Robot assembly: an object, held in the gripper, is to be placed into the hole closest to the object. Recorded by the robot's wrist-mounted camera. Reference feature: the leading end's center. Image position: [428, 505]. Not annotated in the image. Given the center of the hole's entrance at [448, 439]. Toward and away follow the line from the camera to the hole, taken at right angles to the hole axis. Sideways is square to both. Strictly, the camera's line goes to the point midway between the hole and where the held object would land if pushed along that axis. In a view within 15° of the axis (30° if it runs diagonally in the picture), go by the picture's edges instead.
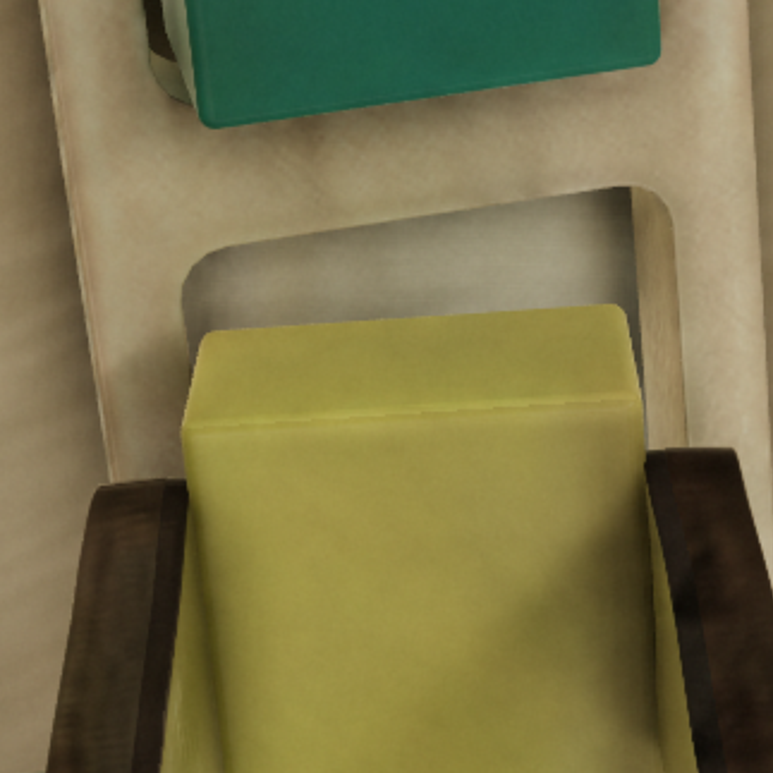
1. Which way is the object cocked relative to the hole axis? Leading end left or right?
right
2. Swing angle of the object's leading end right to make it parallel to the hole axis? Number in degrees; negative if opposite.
-11
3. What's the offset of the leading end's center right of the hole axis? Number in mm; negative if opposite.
-3.7
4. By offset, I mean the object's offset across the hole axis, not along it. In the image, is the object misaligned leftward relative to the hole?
Yes
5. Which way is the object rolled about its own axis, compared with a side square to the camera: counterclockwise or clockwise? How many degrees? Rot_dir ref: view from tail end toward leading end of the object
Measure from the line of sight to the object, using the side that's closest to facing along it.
counterclockwise, 5°
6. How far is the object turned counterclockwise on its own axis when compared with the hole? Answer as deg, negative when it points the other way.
-1
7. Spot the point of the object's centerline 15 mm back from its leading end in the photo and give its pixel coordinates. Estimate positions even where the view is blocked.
[427, 605]
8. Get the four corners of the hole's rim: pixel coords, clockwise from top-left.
[174, 255], [673, 175], [698, 606], [232, 692]
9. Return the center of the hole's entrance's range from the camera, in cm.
19.6 cm
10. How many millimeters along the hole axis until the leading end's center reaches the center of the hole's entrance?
10.2 mm
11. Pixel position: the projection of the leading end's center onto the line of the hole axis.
[477, 496]
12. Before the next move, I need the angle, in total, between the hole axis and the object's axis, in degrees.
12°
